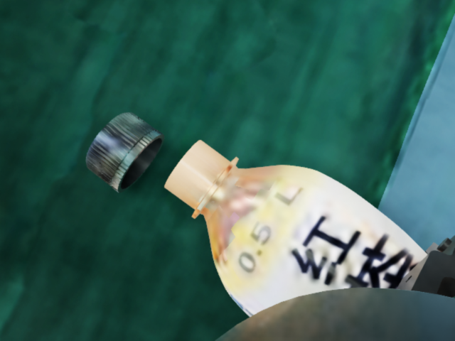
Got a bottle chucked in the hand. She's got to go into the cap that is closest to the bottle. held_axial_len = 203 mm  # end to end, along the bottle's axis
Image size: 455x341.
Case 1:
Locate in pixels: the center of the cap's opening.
(141, 163)
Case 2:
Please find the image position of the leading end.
(182, 163)
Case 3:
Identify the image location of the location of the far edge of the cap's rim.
(147, 166)
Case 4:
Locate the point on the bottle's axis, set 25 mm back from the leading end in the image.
(231, 199)
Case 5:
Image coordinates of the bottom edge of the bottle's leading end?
(164, 188)
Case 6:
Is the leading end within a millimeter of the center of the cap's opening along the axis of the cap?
No
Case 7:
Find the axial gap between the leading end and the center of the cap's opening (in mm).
13.8
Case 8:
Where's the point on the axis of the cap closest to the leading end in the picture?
(168, 182)
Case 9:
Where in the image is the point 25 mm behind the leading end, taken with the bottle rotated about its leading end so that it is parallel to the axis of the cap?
(231, 199)
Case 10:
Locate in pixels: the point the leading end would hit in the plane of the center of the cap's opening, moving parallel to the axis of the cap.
(155, 144)
